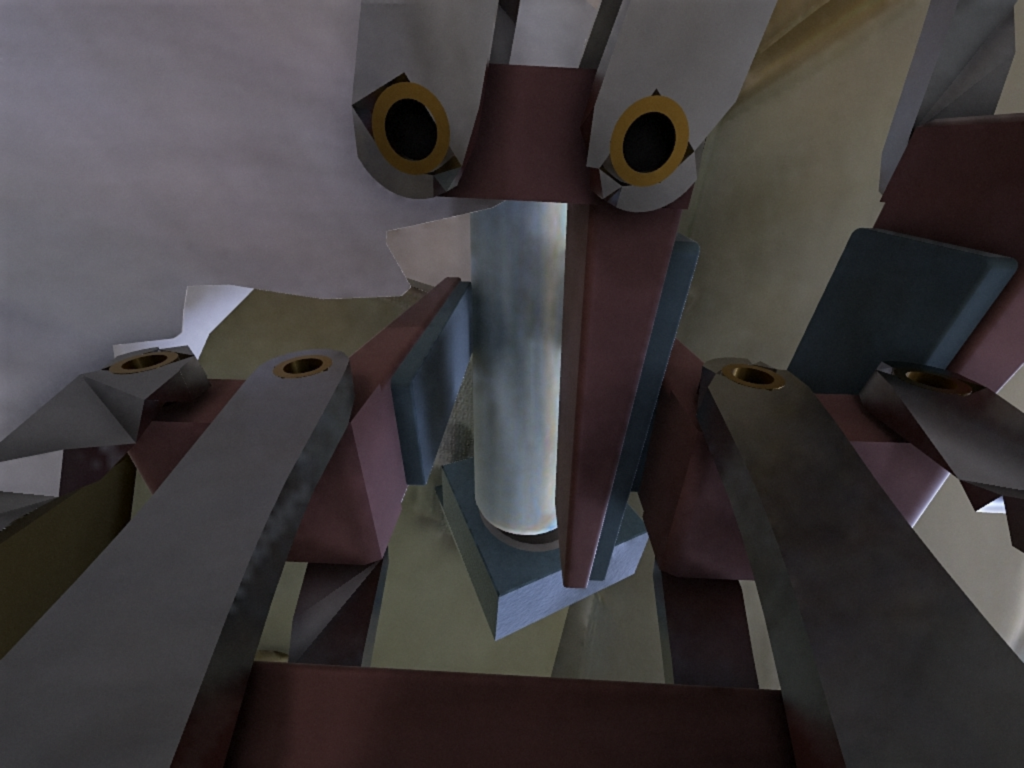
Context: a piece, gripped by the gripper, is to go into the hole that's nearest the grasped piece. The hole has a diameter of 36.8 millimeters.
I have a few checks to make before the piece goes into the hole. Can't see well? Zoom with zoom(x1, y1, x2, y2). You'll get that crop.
zoom(60, 110, 660, 710)
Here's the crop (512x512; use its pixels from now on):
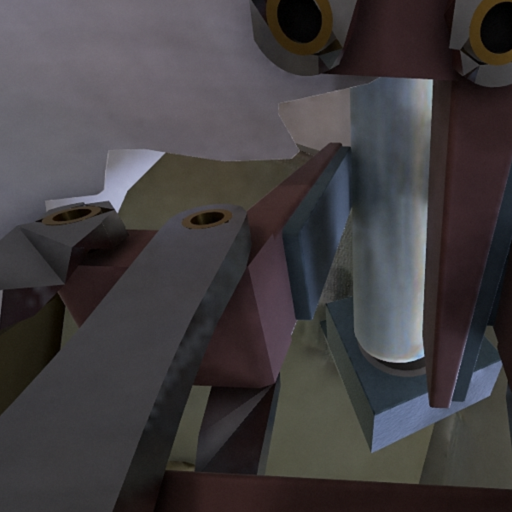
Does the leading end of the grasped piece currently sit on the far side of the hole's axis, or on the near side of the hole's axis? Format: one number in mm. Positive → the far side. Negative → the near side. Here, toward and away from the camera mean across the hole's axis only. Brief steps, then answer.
Leading end at [397, 333], hole at [402, 335]
Gap along the axis ≈ 12.4 mm
Pushed straight in, it lands at [395, 352]
Its miss has a component of 17.8 px to the near side
Scale that way ≈ 1.79 px/mm
Offset = 17.8 / 1.79 = 9.9 mm
Answer: -9.9
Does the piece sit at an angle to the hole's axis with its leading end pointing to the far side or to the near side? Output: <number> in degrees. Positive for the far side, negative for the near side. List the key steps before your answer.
Leading end at [397, 333]
50 mm back along its center line: [398, 222]
If it were straight, that would be at [409, 233]
The difference has a component of 12.1 px to the far side
At about 1.48 px/mm, that's 12.1 / 1.48 = 8.2 mm
Its back end leans asin(8.2 / 50) = 9° that way, so its leading end points to the near side
Answer: -9
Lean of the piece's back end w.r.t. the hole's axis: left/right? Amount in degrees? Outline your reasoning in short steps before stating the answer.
Leading end at [397, 333]
50 mm back along its center line: [398, 222]
If it were straight, that would be at [409, 233]
The difference has a component of 13.1 px left
At about 2.85 px/mm, that's 13.1 / 2.85 = 4.6 mm
Its back end leans asin(4.6 / 50) = 5° that way, so its leading end points right
Answer: Left, 5 degrees
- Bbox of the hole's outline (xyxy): [363, 306, 442, 370]
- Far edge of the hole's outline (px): [406, 306]
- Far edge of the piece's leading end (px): [401, 308]
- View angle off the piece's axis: 50 degrees
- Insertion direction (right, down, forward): [-0.06, 0.84, 0.54]
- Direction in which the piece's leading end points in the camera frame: [0.01, 0.92, 0.39]
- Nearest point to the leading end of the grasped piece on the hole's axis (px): [405, 316]
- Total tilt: 11 degrees
